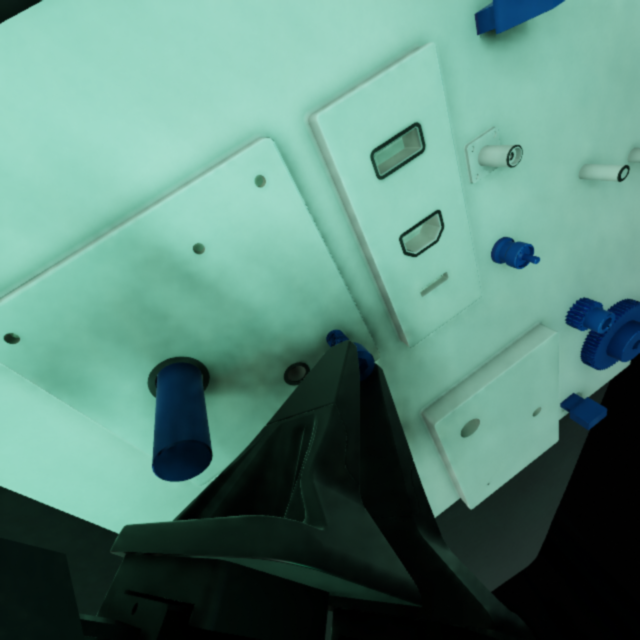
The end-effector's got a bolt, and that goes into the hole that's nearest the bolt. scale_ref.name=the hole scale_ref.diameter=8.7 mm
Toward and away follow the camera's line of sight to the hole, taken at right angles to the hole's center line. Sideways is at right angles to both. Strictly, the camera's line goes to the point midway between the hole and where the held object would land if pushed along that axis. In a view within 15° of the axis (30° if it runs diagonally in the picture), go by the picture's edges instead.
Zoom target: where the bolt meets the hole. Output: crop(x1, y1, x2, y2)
crop(240, 250, 400, 410)
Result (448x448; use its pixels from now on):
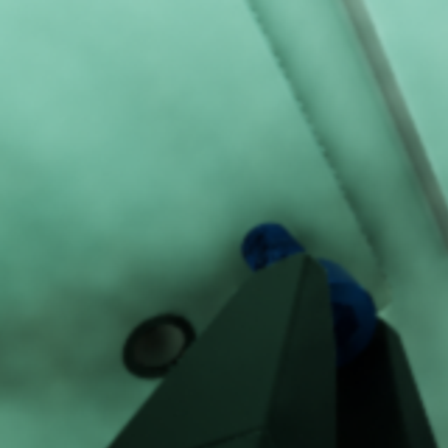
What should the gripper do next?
Swing the bolt's tail end 2 deg to the right and 11 deg away from the viewer, pivoting on its leading end. Move the bolt 23.3 mm to the left and 8.0 mm away from the viewer. Then guide it straight in.
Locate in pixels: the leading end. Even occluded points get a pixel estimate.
(265, 245)
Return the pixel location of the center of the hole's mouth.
(159, 347)
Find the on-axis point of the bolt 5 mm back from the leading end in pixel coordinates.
(275, 257)
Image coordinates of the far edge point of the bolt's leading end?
(277, 264)
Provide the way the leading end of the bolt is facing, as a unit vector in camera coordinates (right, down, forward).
[-0.26, -0.32, 0.91]
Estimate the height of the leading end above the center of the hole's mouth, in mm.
4.3
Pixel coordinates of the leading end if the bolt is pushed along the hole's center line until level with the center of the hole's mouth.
(254, 232)
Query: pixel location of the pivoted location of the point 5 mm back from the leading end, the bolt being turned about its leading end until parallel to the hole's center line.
(279, 260)
